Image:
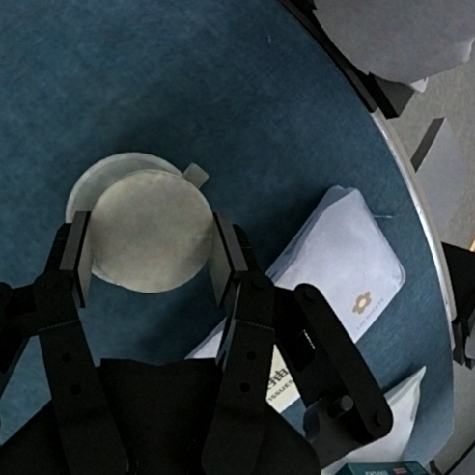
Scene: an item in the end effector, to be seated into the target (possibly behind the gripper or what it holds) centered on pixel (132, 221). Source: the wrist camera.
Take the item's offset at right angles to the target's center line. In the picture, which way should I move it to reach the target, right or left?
left
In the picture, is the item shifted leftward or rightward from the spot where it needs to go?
It's shifted rightward.
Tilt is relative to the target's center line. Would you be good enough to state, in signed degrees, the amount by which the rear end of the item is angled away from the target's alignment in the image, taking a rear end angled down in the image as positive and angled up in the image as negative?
+6.5°
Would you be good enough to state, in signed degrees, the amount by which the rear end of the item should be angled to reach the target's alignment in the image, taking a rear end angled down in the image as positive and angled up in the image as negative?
-6.5°
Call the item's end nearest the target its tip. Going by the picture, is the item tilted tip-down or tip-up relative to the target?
tip-up
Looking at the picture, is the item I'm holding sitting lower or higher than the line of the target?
higher
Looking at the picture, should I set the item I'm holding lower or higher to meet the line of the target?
lower
